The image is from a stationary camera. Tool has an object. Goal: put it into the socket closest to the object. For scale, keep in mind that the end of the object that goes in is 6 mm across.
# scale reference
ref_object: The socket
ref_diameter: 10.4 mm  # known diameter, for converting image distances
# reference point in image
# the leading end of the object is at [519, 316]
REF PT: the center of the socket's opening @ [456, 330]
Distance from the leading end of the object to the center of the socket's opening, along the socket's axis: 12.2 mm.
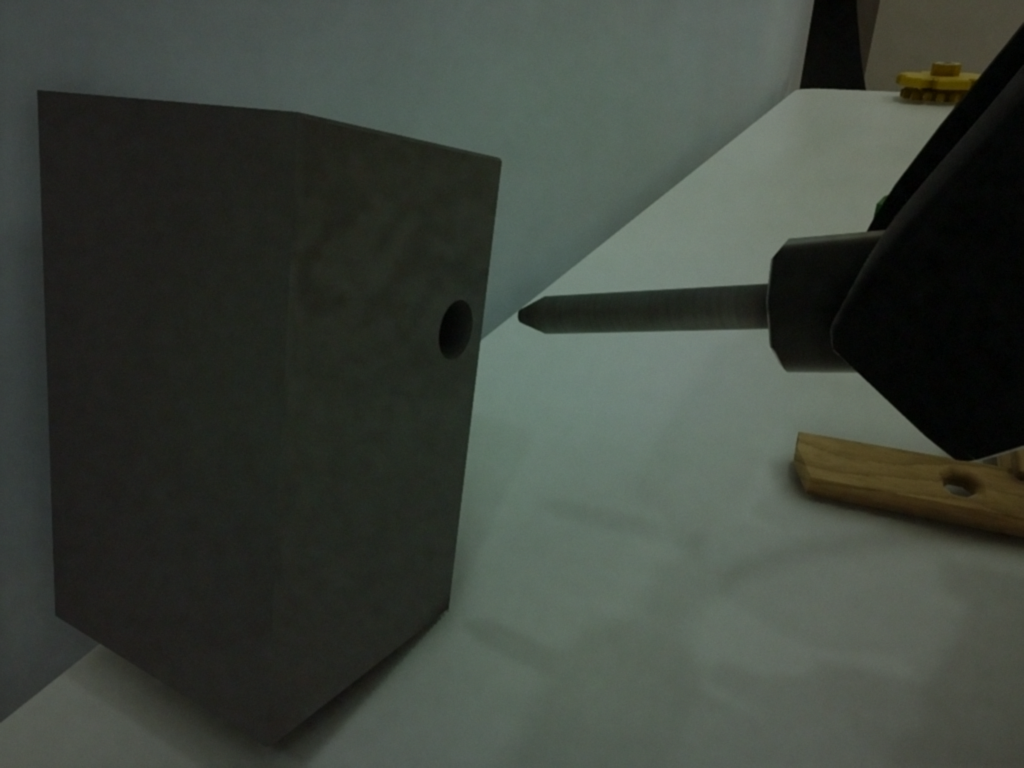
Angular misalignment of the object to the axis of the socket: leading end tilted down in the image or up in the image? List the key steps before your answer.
Leading end at [519, 316]
30 mm back along its center line: [704, 308]
If it were straight, that would be at [704, 355]
The difference has a component of 44.7 px up in the image
At about 7.19 px/mm, that's 44.7 / 7.19 = 6.2 mm
Its back end leans asin(6.2 / 30) = 12° that way, so its leading end points down in the image
Final answer: Down
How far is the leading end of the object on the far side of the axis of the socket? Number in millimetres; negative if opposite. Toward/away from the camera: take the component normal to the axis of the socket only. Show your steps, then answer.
Leading end at [519, 316], socket at [456, 330]
Gap along the axis ≈ 12.2 mm
Pushed straight in, it lands at [456, 302]
Its miss has a component of 5.7 px toward the camera
Scale that way ≈ 3.11 px/mm
Offset = 5.7 / 3.11 = 1.8 mm
Final answer: -1.8
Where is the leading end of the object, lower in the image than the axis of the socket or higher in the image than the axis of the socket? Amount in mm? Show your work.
Leading end at [519, 316], socket at [456, 330]
Gap along the axis ≈ 12.2 mm
Pushed straight in, it lands at [456, 302]
Its miss has a component of 26.7 px up in the image
Scale that way ≈ 5.93 px/mm
Offset = 26.7 / 5.93 = 4.5 mm
Final answer: 4.5 mm higher
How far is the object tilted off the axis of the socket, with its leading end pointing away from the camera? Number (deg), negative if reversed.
6
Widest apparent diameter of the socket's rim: 61 px
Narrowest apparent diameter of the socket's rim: 32 px
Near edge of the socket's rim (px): [439, 326]
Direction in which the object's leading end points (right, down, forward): [-0.84, -0.02, 0.54]
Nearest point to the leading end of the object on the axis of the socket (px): [518, 344]
